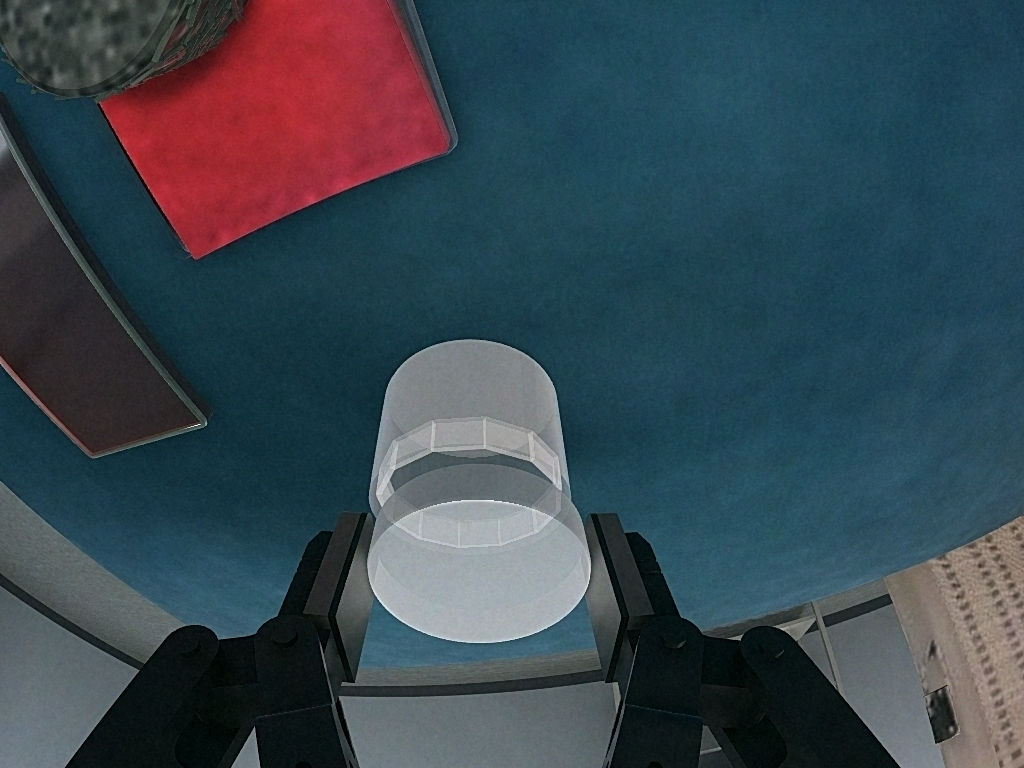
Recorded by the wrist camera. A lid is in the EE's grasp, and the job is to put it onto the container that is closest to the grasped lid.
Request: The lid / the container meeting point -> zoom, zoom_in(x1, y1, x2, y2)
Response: zoom_in(320, 370, 690, 740)
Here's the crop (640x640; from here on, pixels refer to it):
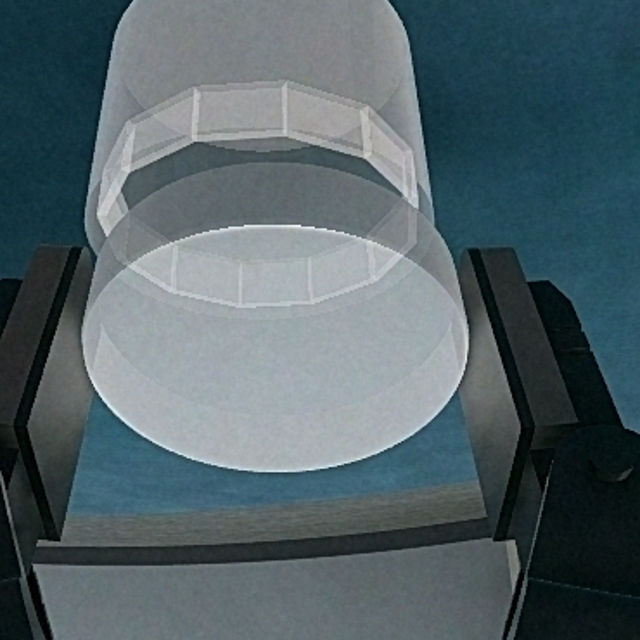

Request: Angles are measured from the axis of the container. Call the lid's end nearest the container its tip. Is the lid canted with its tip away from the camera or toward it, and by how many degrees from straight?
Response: Tip away from the camera, 16°

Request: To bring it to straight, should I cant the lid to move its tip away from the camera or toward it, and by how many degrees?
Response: Tip toward the camera, 16°

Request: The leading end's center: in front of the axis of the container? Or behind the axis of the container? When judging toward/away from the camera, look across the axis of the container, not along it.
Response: behind

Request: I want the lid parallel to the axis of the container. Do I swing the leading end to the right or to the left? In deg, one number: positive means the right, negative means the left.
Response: -1
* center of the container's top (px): (258, 231)
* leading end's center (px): (275, 306)
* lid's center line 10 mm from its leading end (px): (275, 357)
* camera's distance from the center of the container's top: 13.3 cm
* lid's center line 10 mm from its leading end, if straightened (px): (276, 367)
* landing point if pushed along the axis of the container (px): (274, 256)
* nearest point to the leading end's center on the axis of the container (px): (258, 283)
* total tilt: 16 degrees
